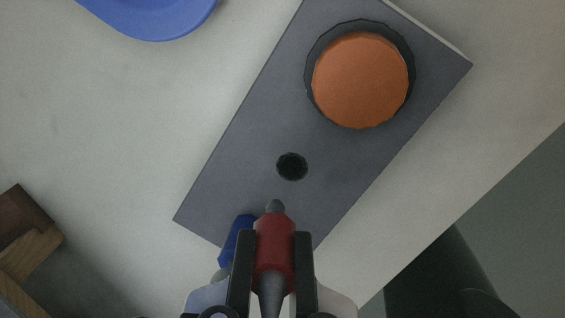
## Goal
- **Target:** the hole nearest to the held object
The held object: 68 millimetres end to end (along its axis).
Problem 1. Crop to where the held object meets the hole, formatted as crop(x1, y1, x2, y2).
crop(180, 110, 330, 260)
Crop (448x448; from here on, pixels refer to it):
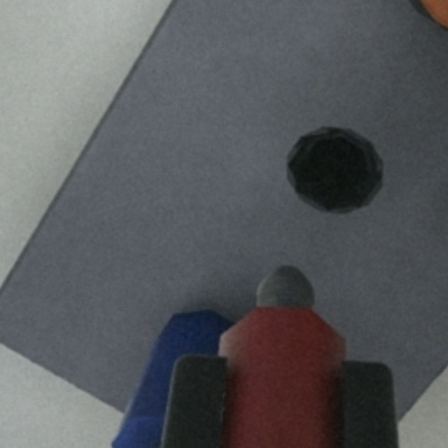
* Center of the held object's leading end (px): [287, 279]
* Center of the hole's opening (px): [334, 170]
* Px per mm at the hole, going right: 6.4
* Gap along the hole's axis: 23.1 mm
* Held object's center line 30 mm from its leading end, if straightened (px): [248, 412]
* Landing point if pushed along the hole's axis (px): [309, 200]

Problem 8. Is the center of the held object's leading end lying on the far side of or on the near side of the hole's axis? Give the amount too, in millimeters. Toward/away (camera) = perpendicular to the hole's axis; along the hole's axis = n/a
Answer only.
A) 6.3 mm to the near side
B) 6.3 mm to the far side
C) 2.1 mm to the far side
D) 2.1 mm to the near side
B

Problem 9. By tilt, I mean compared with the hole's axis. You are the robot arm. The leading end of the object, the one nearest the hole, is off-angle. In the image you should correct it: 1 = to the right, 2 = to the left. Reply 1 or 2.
1

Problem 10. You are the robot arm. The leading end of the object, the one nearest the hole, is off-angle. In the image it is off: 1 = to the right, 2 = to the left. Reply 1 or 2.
2
